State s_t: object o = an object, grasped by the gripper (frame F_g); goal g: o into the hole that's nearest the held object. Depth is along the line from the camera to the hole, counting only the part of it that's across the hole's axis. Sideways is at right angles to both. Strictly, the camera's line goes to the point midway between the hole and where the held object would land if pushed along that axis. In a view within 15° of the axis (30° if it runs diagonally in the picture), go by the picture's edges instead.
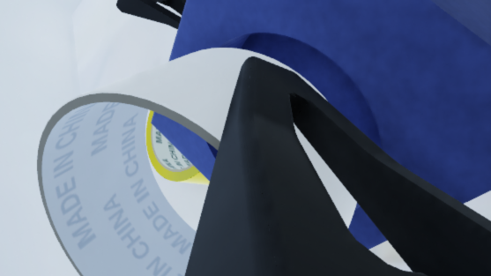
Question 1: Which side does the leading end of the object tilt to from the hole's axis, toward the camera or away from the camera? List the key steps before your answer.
If it were straight, the object would be seen about 53° from end-on
It's seen about 40° from end-on
Its rear end leans 53 - 40 = 13° toward the camera, so its leading end points away from the camera
So: Away
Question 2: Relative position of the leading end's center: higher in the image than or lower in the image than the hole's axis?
Higher
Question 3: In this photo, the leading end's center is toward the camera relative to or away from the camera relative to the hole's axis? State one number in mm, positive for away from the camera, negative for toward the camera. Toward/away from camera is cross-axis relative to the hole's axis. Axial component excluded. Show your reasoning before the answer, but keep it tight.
Leading end at [233, 168], hole at [274, 137]
Gap along the axis ≈ 29.5 mm
Pushed straight in, it lands at [279, 129]
Its miss has a component of 9.4 px toward the camera
Scale that way ≈ 1.85 px/mm
Offset = 9.4 / 1.85 = 5.1 mm
So: -5.1
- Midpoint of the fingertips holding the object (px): [194, 168]
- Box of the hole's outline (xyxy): [197, 33, 380, 221]
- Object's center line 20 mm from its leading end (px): [203, 198]
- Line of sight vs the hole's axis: 45°
